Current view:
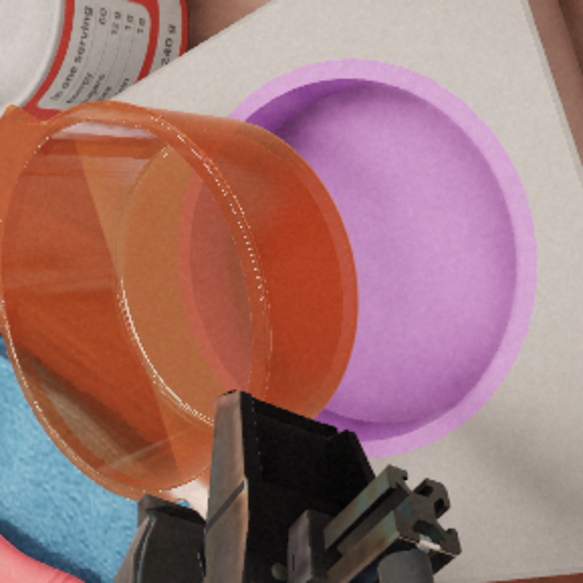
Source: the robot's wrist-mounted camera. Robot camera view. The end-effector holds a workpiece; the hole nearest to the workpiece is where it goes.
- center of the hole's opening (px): [334, 266]
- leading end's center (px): [226, 285]
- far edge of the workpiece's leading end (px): [124, 304]
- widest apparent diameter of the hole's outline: 364 px
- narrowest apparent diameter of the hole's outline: 324 px
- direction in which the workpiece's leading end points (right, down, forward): [0.62, -0.18, 0.77]
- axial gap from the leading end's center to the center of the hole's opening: 5.8 mm
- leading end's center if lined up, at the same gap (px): [323, 268]
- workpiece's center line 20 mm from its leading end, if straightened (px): [176, 294]
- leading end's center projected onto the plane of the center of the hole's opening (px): [238, 282]
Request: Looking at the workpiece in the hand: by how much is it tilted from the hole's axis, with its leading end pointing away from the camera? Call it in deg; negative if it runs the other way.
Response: -8
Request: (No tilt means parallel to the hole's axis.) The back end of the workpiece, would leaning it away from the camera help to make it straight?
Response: No
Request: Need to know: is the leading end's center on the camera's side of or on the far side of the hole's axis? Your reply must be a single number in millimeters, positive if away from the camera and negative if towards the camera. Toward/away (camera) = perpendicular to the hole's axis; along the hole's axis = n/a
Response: 28.1
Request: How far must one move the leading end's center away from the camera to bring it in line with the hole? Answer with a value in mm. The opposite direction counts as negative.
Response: -28.1
